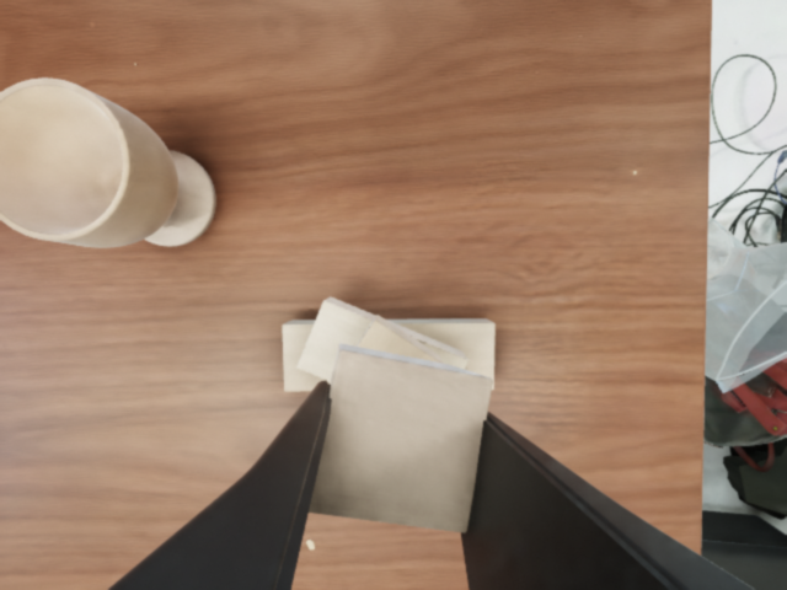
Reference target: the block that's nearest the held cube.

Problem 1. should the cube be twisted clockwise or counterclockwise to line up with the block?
clockwise
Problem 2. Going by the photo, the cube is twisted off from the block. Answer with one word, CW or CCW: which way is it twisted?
CCW
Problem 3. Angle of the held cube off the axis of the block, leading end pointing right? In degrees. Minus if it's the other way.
-8
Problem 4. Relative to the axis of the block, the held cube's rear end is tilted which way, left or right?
right
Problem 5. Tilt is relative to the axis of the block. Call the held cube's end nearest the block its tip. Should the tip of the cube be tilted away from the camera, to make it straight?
No
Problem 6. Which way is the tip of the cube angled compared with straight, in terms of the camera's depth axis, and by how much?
Away from the camera, 9°
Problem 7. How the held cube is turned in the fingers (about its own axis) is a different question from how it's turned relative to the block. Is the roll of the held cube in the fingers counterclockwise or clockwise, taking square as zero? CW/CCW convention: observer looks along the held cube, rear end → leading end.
clockwise
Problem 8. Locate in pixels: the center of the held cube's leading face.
[384, 408]
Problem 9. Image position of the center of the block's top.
[386, 377]
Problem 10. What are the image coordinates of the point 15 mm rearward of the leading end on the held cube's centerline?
[393, 424]
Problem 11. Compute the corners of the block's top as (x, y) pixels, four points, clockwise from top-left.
[374, 318], [446, 365], [398, 435], [327, 390]
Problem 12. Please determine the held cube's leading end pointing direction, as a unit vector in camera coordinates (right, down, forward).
[-0.16, 0.08, 0.98]
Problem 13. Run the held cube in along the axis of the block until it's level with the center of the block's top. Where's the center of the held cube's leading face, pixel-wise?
[386, 376]
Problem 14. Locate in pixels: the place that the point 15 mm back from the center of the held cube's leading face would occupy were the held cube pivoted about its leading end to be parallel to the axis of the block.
[382, 434]
